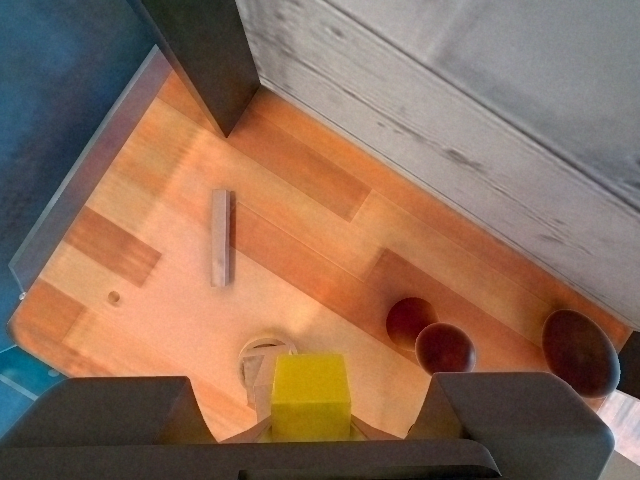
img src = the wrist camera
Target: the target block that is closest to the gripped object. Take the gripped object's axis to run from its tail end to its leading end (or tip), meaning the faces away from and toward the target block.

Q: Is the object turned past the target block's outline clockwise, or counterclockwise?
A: clockwise
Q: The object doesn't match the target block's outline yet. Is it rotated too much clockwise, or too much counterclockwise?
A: It's rotated too much clockwise.
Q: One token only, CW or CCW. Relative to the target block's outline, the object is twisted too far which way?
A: CW
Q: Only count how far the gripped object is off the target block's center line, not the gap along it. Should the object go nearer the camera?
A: No
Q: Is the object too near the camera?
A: Yes
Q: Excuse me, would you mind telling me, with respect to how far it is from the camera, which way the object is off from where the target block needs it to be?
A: Too near the camera
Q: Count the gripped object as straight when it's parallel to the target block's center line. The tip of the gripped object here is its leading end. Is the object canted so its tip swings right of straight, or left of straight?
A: Left
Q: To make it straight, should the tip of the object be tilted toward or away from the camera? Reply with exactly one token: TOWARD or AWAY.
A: AWAY
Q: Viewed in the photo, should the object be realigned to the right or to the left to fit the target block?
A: Left
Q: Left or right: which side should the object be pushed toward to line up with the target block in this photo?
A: left
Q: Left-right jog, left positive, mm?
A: 19 mm
